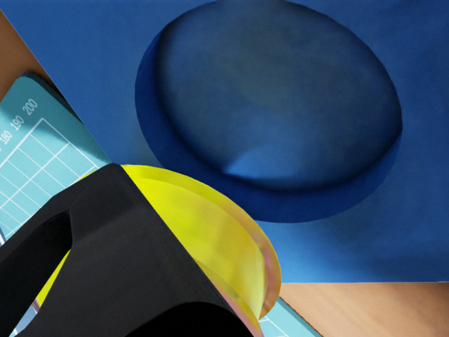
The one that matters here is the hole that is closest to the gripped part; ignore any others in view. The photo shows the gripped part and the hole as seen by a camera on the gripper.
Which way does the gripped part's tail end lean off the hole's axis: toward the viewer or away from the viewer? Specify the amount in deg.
toward, 5°

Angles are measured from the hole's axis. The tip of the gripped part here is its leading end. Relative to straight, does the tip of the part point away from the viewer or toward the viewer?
away

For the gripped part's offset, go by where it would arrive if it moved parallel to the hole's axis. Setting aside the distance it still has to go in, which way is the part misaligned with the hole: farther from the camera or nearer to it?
Farther

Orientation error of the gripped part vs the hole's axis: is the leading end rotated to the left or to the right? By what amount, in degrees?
left, 1°

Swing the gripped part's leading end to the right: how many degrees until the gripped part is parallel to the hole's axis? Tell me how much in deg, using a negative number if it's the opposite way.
1

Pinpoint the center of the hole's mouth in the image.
[254, 130]

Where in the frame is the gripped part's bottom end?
[164, 259]

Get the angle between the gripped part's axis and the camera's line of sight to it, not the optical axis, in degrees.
53°

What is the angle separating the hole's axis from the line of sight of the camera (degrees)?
42°

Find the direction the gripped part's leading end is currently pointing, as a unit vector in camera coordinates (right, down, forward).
[0.38, -0.72, 0.57]

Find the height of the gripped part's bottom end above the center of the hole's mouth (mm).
21 mm

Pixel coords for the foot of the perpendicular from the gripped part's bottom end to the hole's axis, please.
[218, 208]

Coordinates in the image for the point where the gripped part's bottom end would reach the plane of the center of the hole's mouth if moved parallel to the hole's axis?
[199, 189]
